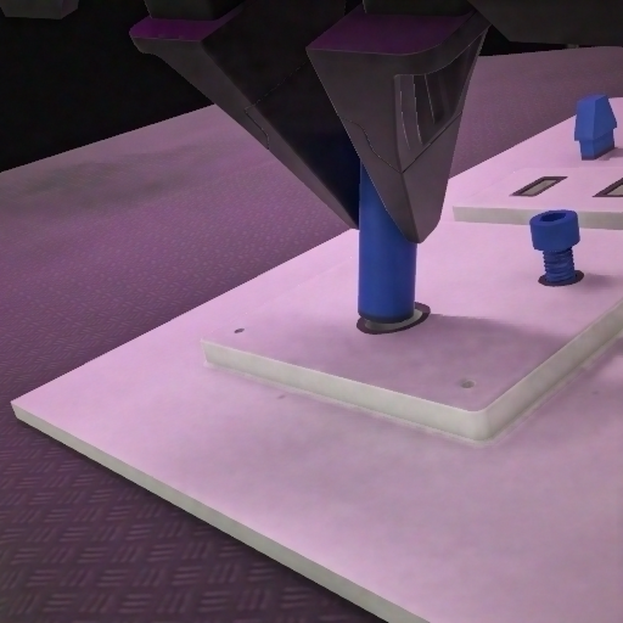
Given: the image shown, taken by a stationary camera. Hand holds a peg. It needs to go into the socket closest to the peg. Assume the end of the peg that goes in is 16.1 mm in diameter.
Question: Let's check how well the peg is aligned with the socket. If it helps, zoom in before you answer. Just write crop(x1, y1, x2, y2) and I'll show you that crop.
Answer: crop(280, 160, 470, 350)
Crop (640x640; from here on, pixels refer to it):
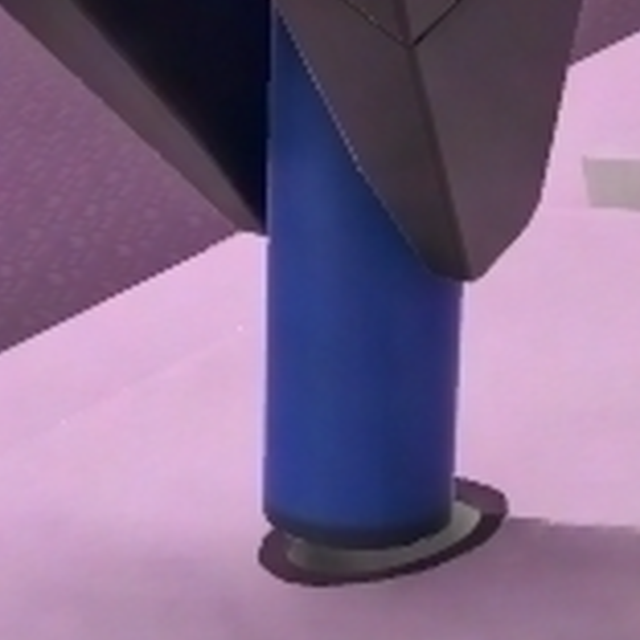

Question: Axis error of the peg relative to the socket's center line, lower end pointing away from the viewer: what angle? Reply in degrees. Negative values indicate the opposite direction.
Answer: 1

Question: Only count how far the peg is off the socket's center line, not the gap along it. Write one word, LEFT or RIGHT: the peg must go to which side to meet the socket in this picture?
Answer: RIGHT

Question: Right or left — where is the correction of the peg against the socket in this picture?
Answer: Right

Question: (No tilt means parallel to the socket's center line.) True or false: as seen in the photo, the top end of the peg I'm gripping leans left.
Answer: False

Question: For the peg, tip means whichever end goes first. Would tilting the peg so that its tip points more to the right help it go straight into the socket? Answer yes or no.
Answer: yes

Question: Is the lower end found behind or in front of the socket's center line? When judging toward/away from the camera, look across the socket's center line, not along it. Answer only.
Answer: In front

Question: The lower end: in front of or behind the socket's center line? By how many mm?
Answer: In front, 2.6 mm
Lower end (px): x=357, y=516
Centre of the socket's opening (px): x=381, y=529
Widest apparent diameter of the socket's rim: 199 px
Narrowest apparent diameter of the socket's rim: 75 px
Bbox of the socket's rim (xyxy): [284, 488, 480, 572]
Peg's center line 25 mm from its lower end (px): x=365, y=233
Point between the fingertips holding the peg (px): x=367, y=232
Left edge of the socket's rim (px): x=283, y=551
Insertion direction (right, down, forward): [0.23, 0.91, 0.35]
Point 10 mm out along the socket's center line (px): x=358, y=423
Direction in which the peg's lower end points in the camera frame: [0.01, 0.93, 0.37]
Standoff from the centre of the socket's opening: 2.8 mm
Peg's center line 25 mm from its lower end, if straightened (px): x=294, y=241
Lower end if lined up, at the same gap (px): x=375, y=500
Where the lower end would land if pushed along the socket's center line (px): x=363, y=545
